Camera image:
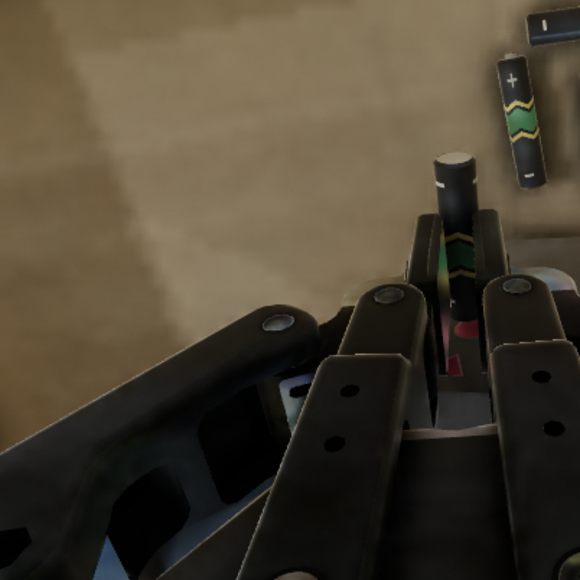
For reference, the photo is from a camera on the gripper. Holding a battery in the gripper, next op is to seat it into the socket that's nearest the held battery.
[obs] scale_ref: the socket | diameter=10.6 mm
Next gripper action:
Swing the battery's back end 7° left and 8° away from the camera, pivoting on its leading end. Move the battery 2 mm right and 2 mm toward the camera. Then guide it straight in.
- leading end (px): (467, 317)
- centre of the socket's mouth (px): (477, 326)
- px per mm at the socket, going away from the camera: 1.8
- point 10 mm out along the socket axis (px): (470, 291)
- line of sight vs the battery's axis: 56°
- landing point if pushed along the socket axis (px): (468, 324)
